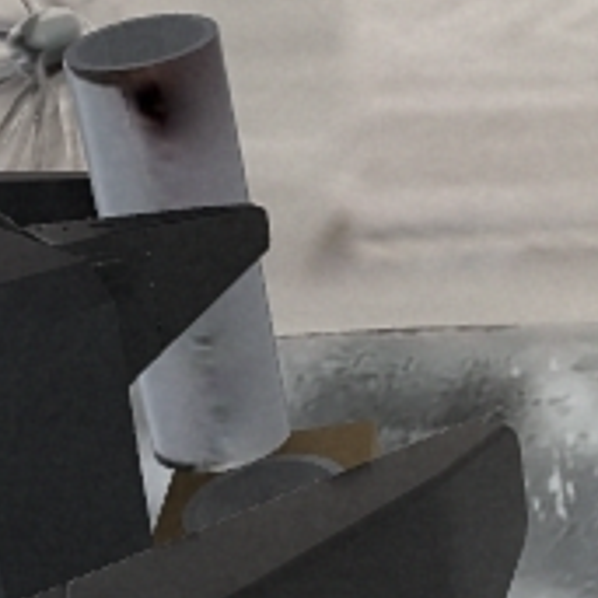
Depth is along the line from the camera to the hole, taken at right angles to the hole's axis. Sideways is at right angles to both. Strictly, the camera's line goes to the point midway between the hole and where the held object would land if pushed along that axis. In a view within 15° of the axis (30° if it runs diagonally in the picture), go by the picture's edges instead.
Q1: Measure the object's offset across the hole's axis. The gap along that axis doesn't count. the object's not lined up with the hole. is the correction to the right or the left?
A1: to the right
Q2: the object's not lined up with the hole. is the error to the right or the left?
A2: to the left
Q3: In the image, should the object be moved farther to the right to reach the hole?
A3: Yes
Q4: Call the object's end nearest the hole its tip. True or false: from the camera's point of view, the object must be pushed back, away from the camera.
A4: False
